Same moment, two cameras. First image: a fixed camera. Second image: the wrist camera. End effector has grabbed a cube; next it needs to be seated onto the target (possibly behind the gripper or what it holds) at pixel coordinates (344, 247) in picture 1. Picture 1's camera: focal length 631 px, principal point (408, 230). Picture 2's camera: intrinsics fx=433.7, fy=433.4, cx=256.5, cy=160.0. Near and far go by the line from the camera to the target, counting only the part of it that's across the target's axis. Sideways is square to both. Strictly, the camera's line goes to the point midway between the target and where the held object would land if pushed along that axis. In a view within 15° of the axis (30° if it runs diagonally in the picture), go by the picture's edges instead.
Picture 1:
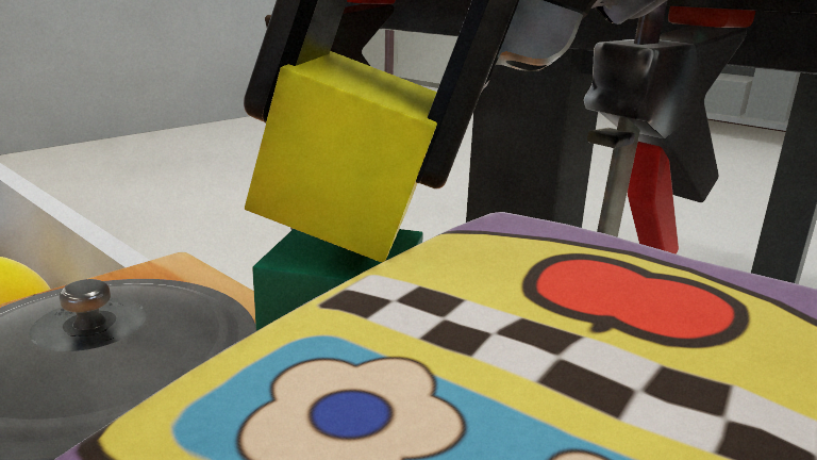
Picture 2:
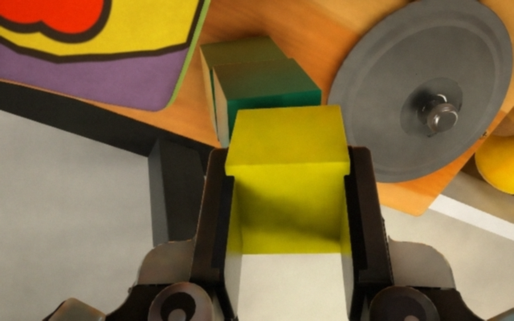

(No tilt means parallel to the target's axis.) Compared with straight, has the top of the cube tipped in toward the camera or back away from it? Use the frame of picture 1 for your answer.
It has tipped 5 degrees in toward the camera.
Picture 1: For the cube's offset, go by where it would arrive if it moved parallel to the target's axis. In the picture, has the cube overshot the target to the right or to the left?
It has overshot to the left.
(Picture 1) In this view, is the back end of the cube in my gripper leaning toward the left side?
No
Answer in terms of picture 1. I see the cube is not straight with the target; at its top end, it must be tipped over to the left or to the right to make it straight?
It must be tipped to the left.
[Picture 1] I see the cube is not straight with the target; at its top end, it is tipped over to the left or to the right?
It is tipped to the right.
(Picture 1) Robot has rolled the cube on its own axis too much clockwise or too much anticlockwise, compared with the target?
anticlockwise
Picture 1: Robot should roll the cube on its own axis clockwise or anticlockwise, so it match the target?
clockwise
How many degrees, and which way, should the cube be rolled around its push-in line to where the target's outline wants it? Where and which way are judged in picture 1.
4° clockwise.
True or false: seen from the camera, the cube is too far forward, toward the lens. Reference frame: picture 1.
False
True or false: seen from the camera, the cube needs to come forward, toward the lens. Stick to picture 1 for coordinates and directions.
True
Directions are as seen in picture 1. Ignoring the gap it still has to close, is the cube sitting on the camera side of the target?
No
